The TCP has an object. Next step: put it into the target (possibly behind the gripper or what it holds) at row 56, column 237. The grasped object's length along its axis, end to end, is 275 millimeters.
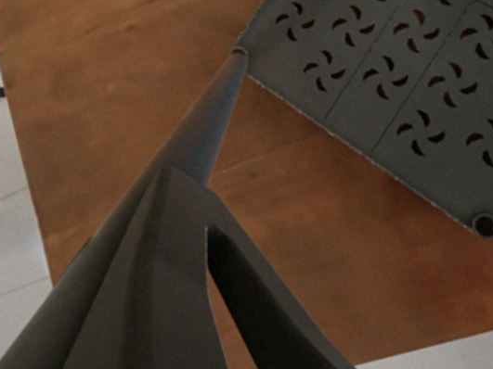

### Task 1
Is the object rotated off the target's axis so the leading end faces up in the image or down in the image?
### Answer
up
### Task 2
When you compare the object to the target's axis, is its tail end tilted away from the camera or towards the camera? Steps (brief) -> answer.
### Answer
Leading end at (238, 60)
50 mm back along its center line: (232, 71)
If it were straight, that would be at (214, 54)
The difference has a component of 20.7 px towards the camera
At about 1.45 px/mm, that's 20.7 / 1.45 = 14.3 mm
Its tail end leans asin(14.3 / 50) = 17° that way, so its leading end points away from the camera
=> towards
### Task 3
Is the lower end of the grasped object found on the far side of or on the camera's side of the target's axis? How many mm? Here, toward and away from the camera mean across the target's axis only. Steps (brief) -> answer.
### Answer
Leading end at (238, 60), target at (237, 56)
Gap along the axis ≈ 8.0 mm
Pushed straight in, it lands at (241, 61)
Its miss has a component of 5.6 px towards the camera
Scale that way ≈ 1.2 px/mm
Offset = 5.6 / 1.2 = 4.7 mm
=> 4.7 mm to the camera's side
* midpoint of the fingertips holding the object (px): (151, 217)
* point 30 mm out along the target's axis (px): (224, 52)
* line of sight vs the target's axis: 19°
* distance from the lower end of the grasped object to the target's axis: 5.4 mm
